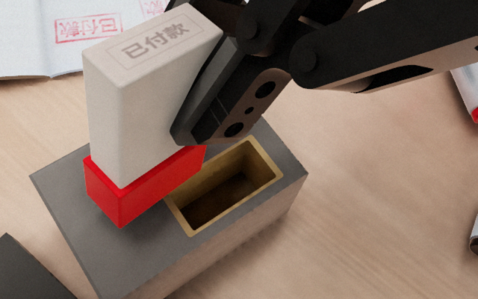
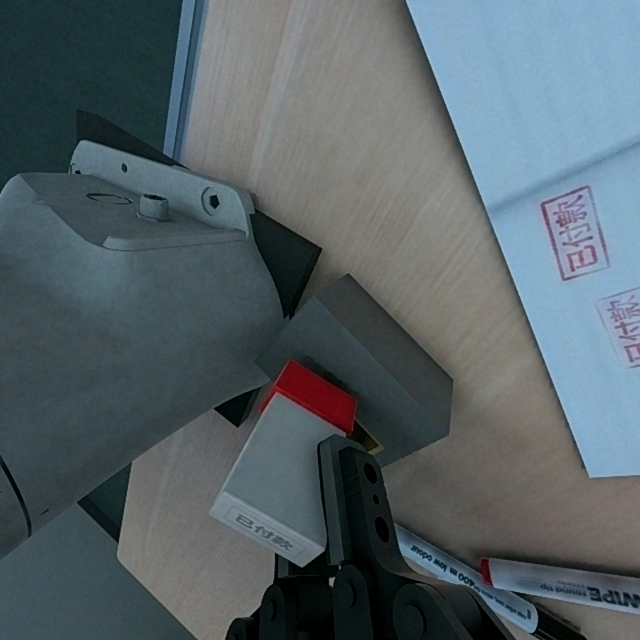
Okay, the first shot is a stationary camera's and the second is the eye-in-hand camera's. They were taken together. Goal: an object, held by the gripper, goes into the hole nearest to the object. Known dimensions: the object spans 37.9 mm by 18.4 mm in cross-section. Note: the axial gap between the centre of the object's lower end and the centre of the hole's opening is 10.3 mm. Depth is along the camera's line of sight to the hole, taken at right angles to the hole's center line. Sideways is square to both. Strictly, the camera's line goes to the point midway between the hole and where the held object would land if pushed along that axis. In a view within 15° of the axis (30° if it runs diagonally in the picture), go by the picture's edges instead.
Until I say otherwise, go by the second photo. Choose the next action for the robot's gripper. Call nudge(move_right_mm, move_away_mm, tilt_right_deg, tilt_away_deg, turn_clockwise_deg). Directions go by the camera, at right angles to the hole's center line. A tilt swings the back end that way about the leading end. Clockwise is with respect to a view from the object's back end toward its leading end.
nudge(20.8, 18.6, -13, 2, 9)
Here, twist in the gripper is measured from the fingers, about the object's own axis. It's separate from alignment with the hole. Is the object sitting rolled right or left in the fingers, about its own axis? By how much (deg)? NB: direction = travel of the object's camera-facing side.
left, 16.2 deg
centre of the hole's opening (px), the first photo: (222, 183)
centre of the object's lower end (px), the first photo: (146, 181)
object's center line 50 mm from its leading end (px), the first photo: (153, 84)
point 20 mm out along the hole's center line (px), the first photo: (224, 162)
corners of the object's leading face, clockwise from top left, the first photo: (85, 193), (169, 138), (201, 169), (119, 230)
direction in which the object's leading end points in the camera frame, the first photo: [-0.19, 0.58, 0.79]
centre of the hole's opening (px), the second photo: (341, 425)
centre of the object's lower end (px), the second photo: (315, 390)
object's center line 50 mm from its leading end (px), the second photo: (282, 483)
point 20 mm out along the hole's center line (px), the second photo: (326, 452)
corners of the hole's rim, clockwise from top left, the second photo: (306, 407), (327, 390), (379, 445), (355, 459)
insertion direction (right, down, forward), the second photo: [0.42, -0.34, 0.84]
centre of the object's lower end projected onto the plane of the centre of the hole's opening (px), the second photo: (323, 380)
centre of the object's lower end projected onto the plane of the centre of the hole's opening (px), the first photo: (149, 191)
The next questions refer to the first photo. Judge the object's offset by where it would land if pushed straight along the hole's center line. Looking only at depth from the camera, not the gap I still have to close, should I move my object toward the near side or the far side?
Toward the far side.
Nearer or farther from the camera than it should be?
nearer
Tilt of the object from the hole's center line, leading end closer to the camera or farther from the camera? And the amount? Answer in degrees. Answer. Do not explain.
closer, 10.1 deg
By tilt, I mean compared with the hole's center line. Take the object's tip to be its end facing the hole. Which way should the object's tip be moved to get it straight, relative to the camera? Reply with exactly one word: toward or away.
away
